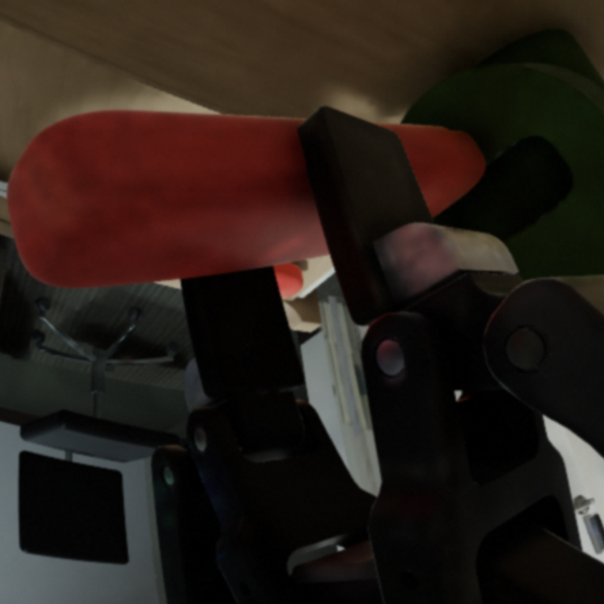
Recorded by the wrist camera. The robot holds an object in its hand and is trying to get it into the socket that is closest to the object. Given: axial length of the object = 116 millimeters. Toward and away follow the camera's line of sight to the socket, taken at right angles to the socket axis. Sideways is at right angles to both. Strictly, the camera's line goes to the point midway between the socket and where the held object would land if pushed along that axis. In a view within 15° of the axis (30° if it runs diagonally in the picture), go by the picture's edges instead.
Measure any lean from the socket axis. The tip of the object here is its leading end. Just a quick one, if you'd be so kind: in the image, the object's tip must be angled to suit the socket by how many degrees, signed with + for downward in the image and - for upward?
-8°
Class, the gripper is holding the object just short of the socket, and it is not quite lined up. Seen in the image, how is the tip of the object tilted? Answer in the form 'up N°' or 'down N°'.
down 8°
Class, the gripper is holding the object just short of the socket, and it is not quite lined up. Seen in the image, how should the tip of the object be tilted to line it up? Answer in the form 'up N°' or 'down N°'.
up 8°
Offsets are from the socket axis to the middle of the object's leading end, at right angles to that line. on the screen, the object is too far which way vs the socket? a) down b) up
b
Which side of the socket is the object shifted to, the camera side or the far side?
The far side, 16 mm.
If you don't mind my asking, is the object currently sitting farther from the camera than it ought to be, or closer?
farther
